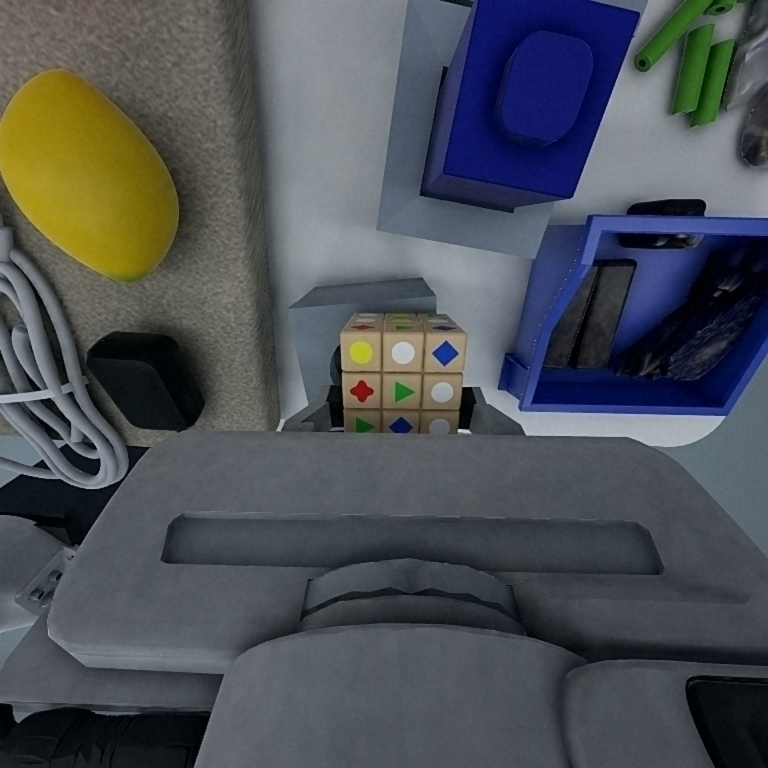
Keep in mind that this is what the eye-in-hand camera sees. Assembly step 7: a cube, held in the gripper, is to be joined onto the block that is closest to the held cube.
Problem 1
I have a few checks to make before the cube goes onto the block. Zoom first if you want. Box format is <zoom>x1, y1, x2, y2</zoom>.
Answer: <zoom>170, 60, 590, 480</zoom>
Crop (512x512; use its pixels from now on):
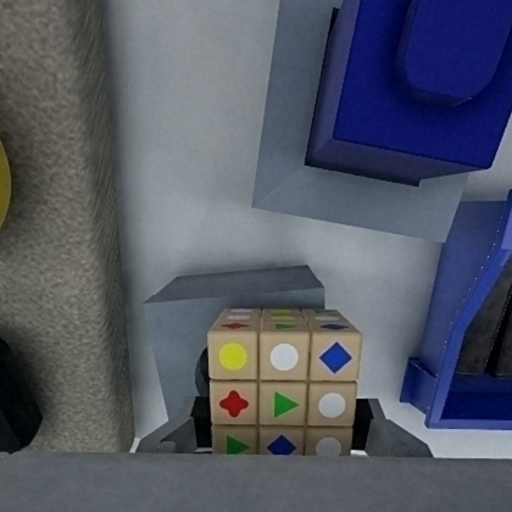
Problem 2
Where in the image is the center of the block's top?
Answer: [242, 379]
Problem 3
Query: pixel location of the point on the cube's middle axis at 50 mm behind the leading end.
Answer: [282, 397]
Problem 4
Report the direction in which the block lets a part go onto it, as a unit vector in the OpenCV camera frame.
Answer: [0.01, -0.44, 0.90]
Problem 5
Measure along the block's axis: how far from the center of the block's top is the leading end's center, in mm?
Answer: 4.2 mm
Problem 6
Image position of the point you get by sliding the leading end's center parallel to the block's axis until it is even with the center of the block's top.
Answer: [279, 360]
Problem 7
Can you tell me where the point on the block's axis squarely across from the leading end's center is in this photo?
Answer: [242, 382]
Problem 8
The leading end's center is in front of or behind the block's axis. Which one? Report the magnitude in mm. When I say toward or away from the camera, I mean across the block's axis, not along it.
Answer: In front, 11.9 mm
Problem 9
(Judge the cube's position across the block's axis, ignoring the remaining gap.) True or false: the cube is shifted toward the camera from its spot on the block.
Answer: True
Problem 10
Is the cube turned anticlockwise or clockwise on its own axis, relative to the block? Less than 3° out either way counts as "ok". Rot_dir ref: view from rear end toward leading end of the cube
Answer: Clockwise
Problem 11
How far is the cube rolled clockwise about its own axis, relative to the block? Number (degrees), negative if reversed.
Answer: 5
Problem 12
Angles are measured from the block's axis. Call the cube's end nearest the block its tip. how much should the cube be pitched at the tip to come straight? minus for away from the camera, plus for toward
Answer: +5°
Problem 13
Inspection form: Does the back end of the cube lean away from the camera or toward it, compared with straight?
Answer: The back end leans 5° toward the camera.
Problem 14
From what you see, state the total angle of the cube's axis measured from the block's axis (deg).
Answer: 5°
